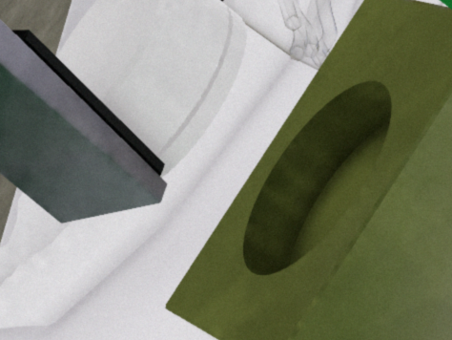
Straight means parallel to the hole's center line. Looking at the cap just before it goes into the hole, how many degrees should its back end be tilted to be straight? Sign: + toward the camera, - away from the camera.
-1.5°
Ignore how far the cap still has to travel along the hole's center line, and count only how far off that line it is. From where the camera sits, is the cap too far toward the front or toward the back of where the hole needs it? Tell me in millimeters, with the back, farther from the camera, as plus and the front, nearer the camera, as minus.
-1.5 mm
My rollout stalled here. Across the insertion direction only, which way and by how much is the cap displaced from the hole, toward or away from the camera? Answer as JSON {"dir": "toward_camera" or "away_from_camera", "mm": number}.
{"dir": "toward_camera", "mm": 1.5}
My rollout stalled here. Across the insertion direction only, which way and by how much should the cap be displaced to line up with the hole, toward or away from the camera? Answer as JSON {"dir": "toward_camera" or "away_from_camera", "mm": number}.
{"dir": "away_from_camera", "mm": 1.5}
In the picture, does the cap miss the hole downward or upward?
It misses downward in the picture.
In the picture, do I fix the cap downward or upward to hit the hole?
Fix it upward in the picture.
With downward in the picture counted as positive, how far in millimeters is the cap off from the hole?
+3.2 mm
